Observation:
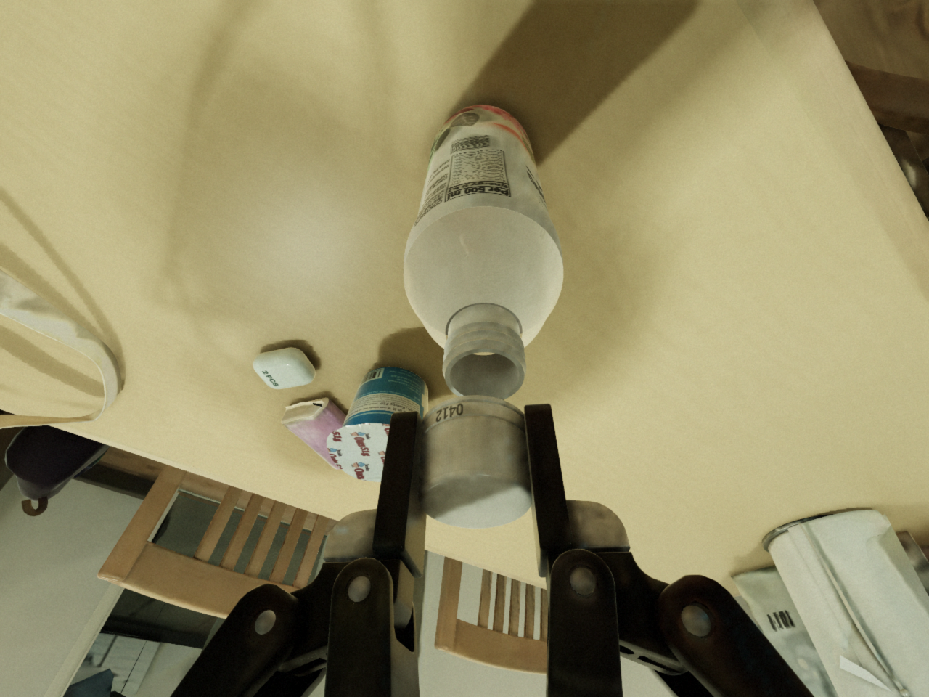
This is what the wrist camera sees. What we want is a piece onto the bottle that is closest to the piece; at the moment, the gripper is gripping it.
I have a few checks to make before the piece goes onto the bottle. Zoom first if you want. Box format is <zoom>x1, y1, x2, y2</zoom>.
<zoom>410, 290, 680, 560</zoom>
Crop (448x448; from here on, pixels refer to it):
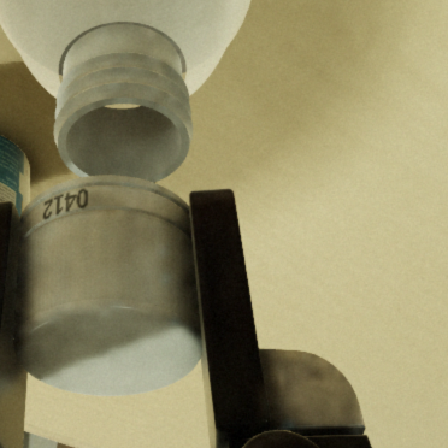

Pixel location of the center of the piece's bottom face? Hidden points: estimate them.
(107, 232)

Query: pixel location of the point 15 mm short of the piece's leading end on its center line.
(107, 308)

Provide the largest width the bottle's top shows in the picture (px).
132

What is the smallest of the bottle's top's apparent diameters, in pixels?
90

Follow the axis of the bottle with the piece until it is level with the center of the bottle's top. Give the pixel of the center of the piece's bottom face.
(108, 169)

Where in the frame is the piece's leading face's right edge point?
(198, 232)

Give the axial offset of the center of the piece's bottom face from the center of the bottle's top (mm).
15

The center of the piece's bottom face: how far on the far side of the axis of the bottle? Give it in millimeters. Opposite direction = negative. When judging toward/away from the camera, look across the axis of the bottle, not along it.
7

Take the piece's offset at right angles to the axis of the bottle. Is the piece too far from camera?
Yes

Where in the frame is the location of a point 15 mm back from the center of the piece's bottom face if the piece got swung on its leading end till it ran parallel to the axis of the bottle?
(107, 308)

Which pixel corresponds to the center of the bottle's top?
(123, 145)

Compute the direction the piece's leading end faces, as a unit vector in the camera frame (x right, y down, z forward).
[0.02, -0.68, 0.73]

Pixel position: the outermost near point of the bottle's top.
(123, 96)

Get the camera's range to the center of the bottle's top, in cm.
13.0 cm
